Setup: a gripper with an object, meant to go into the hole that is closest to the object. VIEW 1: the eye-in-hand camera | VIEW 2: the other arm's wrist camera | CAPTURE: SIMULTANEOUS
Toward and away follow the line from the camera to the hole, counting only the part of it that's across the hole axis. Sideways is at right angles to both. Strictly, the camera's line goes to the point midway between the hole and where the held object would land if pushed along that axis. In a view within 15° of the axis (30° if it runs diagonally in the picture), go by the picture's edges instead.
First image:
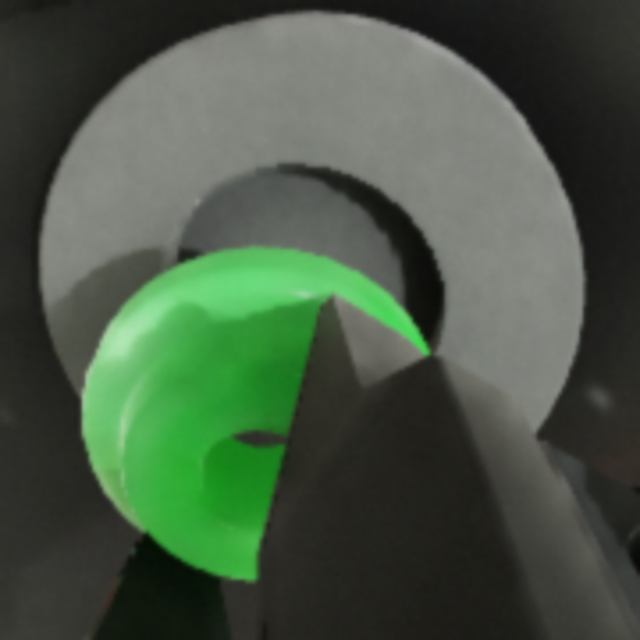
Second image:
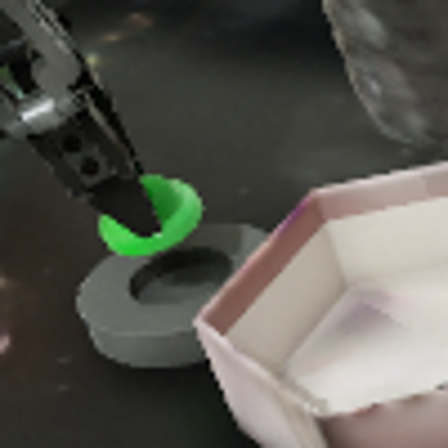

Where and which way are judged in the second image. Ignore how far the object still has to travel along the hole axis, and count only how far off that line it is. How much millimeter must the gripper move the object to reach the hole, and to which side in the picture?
1 mm to the right

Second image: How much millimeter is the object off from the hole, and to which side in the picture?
1 mm to the left

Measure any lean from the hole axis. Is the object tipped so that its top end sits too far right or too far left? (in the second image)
left

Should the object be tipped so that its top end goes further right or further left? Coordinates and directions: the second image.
right

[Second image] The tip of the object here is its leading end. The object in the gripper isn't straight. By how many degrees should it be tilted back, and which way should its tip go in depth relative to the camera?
4°, tip toward the camera

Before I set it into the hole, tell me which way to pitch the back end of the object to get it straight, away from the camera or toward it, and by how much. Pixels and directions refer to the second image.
Away from the camera by 4°
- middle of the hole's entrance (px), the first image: [297, 307]
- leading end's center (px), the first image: [263, 404]
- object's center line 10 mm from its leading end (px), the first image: [259, 464]
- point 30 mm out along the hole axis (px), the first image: [241, 436]
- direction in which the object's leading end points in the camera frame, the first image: [0.02, -0.25, 0.97]
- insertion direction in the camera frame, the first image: [0.19, -0.22, 0.96]
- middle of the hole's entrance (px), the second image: [180, 276]
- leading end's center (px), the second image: [156, 224]
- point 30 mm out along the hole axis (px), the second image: [151, 207]
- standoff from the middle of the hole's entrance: 2.3 cm
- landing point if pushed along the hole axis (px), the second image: [178, 276]
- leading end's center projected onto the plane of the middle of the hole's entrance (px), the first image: [301, 313]

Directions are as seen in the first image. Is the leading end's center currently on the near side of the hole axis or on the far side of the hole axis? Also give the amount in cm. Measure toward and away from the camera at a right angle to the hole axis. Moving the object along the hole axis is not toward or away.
far side, 0.1 cm

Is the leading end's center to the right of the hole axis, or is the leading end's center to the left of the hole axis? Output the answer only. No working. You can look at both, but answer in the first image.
right
